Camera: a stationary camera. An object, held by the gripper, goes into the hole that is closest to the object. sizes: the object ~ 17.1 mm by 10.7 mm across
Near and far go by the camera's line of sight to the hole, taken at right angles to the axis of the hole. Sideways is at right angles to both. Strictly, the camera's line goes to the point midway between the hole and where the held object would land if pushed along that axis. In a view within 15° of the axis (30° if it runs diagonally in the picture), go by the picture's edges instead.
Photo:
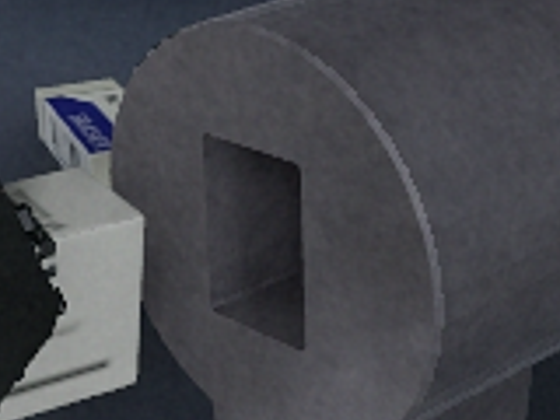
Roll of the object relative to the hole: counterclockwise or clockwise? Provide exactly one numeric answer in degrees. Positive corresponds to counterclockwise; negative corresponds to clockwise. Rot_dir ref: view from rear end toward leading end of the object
-8
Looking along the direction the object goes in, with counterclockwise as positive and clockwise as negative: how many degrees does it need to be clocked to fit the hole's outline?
8°
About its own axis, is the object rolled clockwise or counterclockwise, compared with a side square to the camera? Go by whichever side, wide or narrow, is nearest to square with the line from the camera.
clockwise
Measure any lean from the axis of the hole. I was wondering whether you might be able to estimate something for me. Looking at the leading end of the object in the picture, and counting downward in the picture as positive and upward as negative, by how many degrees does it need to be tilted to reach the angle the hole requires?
-5°
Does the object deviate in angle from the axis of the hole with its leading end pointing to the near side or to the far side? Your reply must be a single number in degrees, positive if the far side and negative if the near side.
-6
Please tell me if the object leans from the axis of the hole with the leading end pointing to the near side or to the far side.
near side
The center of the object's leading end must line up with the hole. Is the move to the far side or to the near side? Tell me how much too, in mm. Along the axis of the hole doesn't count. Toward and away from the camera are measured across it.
4.0 mm to the far side
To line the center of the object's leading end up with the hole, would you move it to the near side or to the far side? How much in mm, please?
4.0 mm to the far side
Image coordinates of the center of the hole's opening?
(253, 241)
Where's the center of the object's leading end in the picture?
(109, 273)
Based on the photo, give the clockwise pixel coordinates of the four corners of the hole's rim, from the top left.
(201, 132), (300, 164), (306, 353), (210, 309)
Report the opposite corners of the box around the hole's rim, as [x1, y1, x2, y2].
[201, 132, 306, 353]
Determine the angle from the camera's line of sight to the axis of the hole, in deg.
50
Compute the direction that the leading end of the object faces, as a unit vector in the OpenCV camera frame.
[0.90, -0.18, 0.39]
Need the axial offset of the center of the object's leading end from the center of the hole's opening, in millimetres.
19.8
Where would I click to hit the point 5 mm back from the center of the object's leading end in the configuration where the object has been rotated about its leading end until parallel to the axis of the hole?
(66, 290)
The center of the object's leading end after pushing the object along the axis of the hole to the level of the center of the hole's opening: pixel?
(268, 210)
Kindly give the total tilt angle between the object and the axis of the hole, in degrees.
8
